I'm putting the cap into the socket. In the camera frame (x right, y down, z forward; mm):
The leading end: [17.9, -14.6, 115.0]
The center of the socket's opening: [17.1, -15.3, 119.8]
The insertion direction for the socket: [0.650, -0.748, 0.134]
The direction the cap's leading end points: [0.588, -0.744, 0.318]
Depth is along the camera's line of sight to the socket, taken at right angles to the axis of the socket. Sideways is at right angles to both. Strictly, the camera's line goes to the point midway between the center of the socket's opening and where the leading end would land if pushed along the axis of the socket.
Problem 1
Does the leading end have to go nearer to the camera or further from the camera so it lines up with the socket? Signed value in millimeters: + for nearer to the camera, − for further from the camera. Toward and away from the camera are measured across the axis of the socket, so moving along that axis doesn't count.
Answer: -5

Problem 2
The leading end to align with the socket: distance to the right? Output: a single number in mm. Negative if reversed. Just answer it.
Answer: -1

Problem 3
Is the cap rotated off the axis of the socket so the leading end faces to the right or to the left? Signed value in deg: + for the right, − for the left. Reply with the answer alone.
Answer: -3

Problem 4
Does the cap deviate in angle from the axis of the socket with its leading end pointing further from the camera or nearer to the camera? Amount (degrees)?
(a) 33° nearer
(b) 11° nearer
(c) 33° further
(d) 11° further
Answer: d
